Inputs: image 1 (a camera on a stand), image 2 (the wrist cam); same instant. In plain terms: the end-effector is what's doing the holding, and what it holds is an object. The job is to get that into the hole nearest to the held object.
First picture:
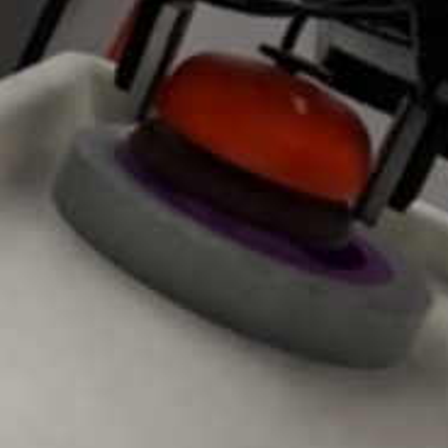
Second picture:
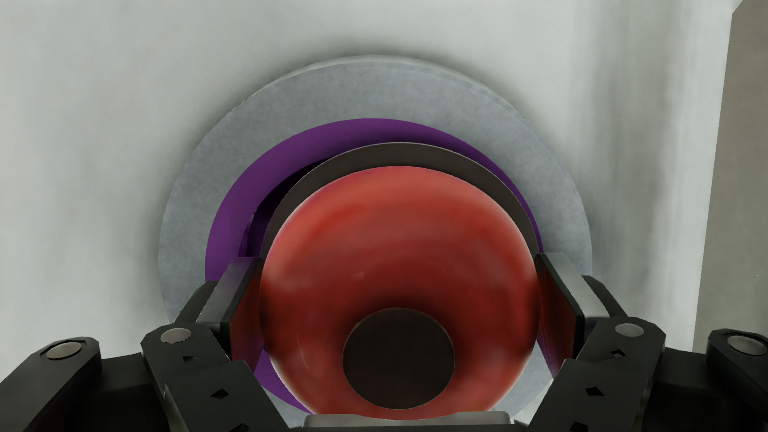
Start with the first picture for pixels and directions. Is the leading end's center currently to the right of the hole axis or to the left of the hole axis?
Left
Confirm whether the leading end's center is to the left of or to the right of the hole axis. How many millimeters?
7 mm left
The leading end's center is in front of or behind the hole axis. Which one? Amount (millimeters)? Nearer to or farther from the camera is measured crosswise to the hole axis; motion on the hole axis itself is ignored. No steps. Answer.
4 mm in front
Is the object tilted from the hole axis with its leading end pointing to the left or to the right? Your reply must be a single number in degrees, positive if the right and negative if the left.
0
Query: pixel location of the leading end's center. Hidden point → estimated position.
x=234, y=190
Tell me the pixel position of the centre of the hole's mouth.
x=251, y=207
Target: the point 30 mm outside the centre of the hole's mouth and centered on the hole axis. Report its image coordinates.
x=292, y=117
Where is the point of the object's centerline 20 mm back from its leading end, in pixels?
x=261, y=130
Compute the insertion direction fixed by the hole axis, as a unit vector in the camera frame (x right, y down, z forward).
[-0.38, 0.91, 0.18]
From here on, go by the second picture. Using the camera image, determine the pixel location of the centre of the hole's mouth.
x=374, y=282
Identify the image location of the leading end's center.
x=399, y=273
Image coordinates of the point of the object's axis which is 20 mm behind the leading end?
x=401, y=307
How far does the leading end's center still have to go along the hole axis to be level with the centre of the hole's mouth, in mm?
3 mm
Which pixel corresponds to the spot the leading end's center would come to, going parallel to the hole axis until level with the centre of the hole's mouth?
x=399, y=268
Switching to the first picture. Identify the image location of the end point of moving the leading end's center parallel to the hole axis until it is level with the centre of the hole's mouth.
x=229, y=200
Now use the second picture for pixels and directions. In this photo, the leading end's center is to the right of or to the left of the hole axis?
Right
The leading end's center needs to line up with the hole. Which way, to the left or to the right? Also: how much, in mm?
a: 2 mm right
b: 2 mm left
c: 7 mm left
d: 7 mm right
c
